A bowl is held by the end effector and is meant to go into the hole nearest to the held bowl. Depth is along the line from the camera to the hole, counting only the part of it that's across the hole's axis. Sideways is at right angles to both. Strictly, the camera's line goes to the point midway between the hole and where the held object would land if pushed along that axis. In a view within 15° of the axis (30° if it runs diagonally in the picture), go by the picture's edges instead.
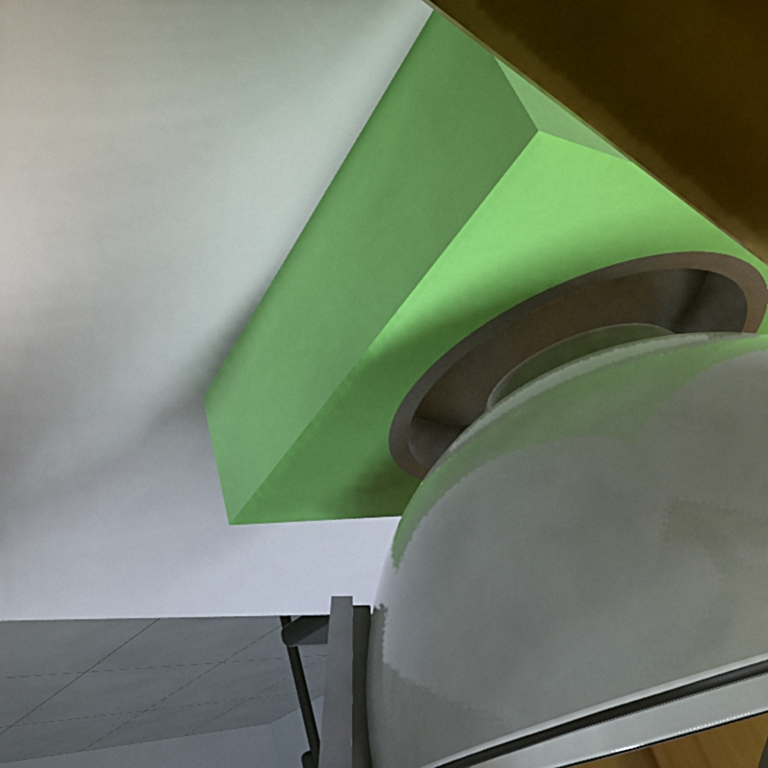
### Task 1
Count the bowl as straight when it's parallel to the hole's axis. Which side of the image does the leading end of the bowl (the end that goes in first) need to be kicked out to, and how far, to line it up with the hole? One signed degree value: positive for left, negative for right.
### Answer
3°
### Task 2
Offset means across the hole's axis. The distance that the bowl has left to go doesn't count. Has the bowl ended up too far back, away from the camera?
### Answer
No
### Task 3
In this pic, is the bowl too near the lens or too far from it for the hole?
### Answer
Too near
